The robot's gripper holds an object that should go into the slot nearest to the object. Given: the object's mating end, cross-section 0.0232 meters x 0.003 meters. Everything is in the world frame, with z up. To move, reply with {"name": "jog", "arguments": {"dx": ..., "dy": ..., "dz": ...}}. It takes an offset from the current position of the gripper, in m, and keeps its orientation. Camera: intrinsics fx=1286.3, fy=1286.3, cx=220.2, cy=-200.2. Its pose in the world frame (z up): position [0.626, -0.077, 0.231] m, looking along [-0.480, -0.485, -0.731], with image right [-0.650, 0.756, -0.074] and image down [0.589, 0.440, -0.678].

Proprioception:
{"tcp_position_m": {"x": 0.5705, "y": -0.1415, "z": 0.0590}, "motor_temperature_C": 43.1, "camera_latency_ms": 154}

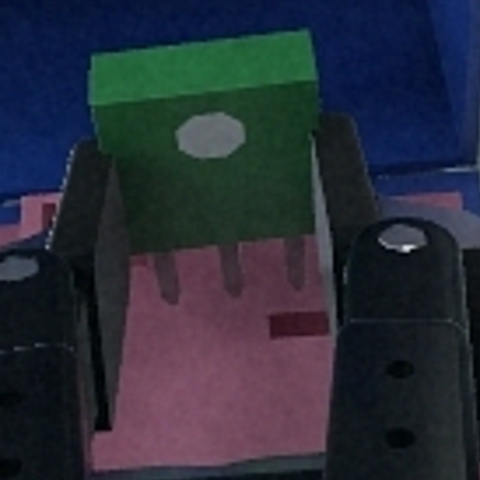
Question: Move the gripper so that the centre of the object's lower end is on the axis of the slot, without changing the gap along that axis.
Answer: {"name": "jog", "arguments": {"dx": -0.0101, "dy": 0.0140, "dz": 0.0000}}
